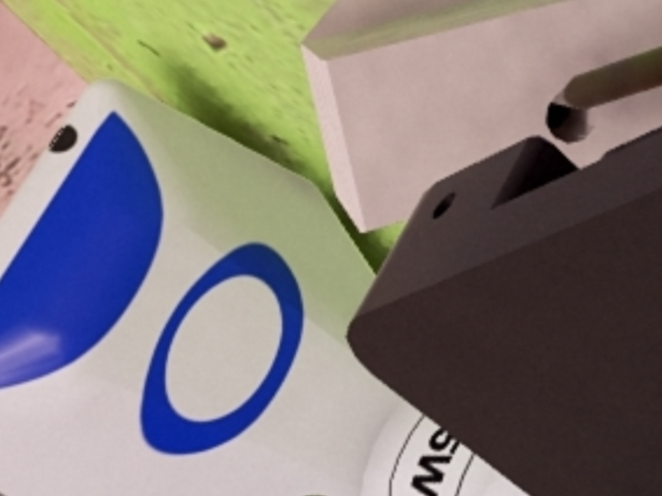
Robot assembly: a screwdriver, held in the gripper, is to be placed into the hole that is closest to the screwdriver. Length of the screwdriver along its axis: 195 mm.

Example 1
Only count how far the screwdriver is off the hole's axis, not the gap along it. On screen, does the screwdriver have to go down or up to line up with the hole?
Down
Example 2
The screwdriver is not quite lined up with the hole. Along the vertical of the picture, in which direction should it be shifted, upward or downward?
Downward
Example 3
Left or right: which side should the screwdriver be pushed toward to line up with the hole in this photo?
right
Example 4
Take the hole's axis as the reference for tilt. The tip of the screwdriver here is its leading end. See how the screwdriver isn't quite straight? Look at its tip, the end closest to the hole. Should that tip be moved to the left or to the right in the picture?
Right
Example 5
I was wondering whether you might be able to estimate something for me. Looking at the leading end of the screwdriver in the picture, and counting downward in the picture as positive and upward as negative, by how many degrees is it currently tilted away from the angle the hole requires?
+14°
